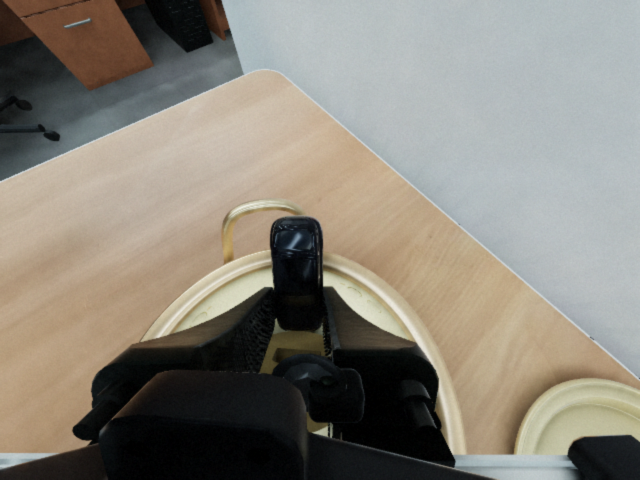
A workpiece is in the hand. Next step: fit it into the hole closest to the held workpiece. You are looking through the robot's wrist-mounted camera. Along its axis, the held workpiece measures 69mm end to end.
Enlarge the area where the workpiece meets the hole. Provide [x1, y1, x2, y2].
[190, 190, 400, 400]
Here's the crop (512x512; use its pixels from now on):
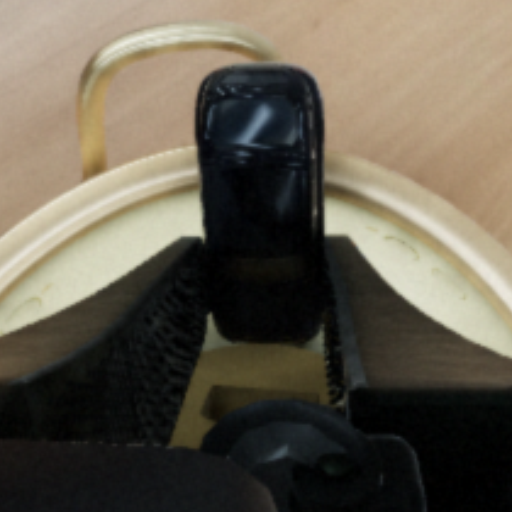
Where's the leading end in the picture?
(270, 338)
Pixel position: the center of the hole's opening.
(262, 406)
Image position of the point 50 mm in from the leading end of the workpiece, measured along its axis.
(262, 145)
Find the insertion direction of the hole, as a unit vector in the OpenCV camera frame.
[-0.08, 1.00, 0.05]
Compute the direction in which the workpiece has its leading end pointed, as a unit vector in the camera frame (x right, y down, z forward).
[0.01, 0.97, 0.25]
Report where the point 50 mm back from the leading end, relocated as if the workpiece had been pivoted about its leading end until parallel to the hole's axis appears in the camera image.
(286, 138)
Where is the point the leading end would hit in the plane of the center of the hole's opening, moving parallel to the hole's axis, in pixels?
(265, 407)
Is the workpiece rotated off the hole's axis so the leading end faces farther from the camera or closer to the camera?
Farther
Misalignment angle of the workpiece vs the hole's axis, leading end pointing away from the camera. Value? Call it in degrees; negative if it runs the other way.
11.2
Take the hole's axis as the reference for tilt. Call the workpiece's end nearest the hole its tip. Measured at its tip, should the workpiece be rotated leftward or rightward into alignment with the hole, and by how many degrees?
Leftward, 5.9°
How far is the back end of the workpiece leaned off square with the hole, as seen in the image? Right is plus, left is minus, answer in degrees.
-5.9°
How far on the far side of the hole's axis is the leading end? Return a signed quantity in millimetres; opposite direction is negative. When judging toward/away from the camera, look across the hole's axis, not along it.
-0.2
